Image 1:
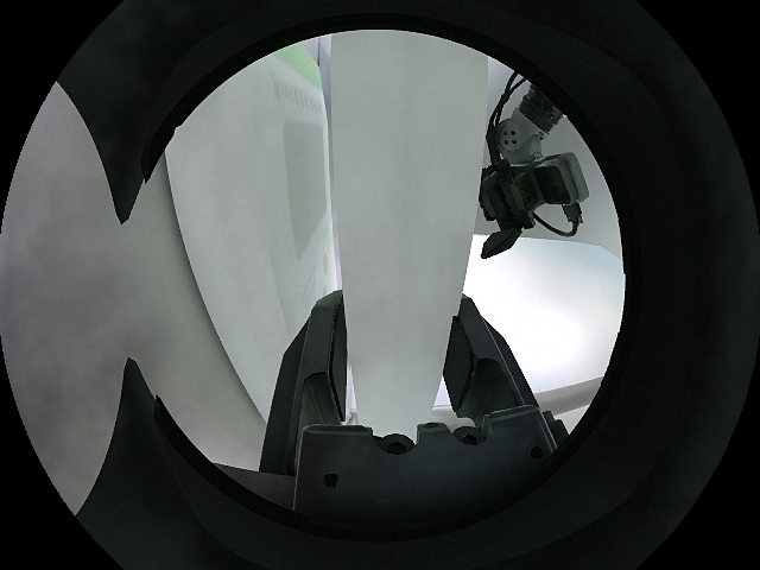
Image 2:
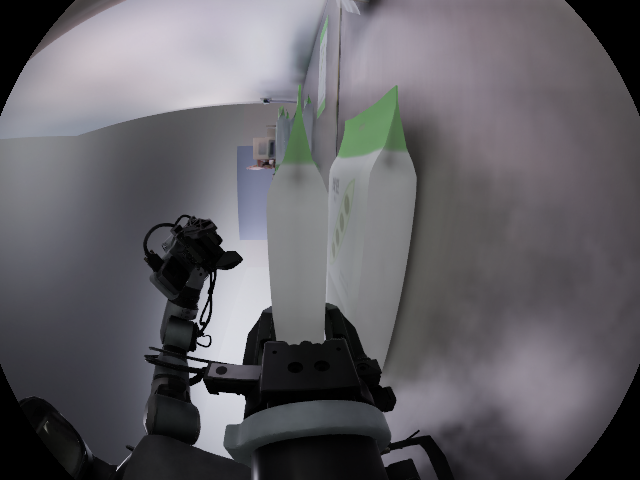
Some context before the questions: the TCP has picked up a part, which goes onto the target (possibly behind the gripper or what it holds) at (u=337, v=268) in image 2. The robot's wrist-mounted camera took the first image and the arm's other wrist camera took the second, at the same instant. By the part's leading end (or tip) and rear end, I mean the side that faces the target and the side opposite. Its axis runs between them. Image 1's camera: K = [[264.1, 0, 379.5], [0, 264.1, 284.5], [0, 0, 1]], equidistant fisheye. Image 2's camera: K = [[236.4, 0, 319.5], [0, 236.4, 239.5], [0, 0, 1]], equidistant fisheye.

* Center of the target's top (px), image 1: [318, 263]
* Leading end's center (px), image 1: [354, 250]
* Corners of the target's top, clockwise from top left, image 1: [252, 78], [328, 112], [340, 313], [324, 441]
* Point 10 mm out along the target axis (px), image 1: [335, 263]
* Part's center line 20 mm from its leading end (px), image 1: [393, 249]
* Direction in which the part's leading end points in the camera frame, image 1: [-1.00, 0.02, -0.04]
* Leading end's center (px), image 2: [314, 290]
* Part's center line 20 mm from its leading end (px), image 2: [292, 291]
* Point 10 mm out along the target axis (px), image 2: [326, 269]
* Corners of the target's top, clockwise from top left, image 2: [328, 169], [368, 171], [344, 387], [323, 309]
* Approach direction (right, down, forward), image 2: [0.99, -0.01, 0.14]
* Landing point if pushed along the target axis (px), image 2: [339, 289]
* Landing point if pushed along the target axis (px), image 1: [311, 251]
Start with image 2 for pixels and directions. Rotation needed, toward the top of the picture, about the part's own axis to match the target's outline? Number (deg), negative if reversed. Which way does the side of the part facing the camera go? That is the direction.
-1
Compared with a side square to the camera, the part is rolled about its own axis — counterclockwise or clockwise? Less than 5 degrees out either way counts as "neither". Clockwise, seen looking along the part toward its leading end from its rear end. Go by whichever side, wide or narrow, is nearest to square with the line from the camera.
Clockwise
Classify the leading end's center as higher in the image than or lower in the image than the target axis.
Lower
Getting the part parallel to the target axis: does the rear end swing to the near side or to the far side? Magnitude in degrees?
1 degree to the near side
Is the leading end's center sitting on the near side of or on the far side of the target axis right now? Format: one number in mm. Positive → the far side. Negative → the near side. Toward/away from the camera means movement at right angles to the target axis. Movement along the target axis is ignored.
-6.1
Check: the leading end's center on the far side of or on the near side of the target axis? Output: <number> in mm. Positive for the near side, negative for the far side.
+6.1
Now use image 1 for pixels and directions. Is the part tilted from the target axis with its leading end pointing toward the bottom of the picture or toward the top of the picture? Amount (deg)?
1 degree down
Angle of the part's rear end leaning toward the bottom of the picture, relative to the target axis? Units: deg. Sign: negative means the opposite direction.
-1
